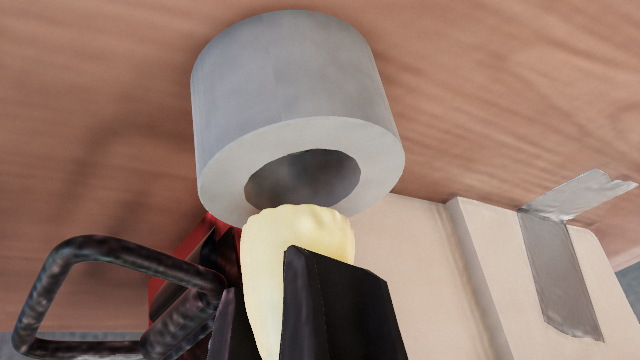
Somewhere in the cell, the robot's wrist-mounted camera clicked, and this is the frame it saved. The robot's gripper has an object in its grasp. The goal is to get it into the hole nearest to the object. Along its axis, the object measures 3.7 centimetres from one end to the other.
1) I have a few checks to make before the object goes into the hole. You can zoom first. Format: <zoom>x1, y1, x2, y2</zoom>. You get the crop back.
<zoom>160, 100, 390, 330</zoom>
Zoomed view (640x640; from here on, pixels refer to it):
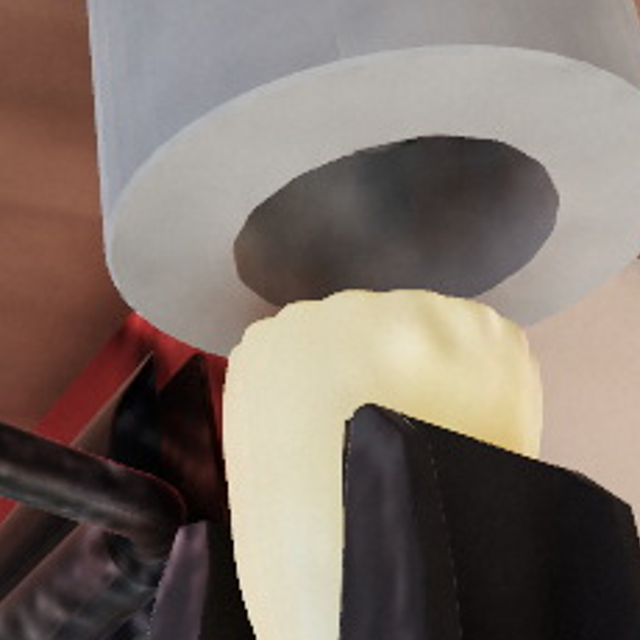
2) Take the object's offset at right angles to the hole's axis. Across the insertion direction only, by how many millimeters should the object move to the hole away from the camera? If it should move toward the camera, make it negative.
-9 mm
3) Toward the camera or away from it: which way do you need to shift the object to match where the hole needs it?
Toward
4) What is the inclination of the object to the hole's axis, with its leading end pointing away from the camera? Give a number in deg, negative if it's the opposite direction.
2
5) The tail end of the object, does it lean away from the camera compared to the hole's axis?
no
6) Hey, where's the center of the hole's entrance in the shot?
(401, 235)
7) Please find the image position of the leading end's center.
(388, 361)
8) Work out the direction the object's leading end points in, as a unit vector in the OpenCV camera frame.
[0.01, -0.84, 0.54]
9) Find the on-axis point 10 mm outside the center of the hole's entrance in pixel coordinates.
(418, 325)
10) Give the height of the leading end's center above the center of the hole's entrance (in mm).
9 mm
